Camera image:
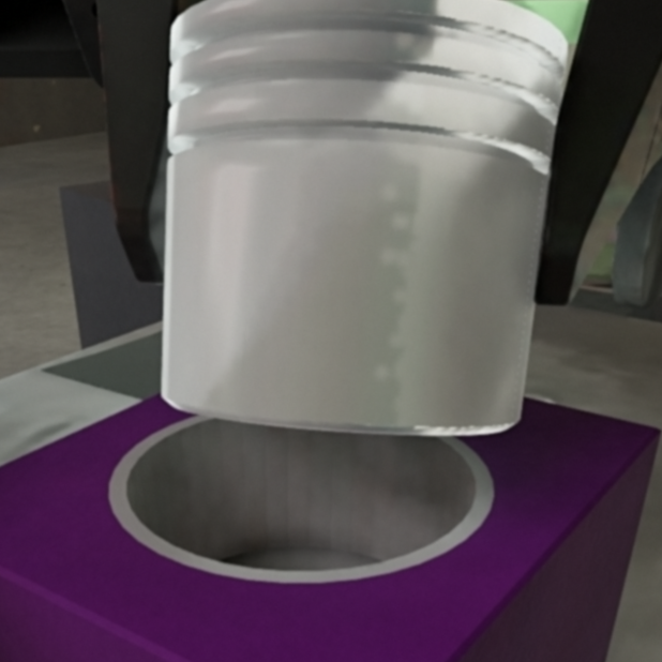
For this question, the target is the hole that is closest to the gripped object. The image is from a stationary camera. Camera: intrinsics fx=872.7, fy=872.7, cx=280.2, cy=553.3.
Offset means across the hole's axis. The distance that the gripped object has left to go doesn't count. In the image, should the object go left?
Yes

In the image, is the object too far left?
No

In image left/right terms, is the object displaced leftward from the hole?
No

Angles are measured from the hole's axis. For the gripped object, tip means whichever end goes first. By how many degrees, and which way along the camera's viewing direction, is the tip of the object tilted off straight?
18° toward the camera

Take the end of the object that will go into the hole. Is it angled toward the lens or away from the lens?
Toward the lens

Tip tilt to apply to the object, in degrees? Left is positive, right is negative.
-3°

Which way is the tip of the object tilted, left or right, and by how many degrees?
Left, 3 degrees

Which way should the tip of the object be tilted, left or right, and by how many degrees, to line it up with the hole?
Right, 3 degrees
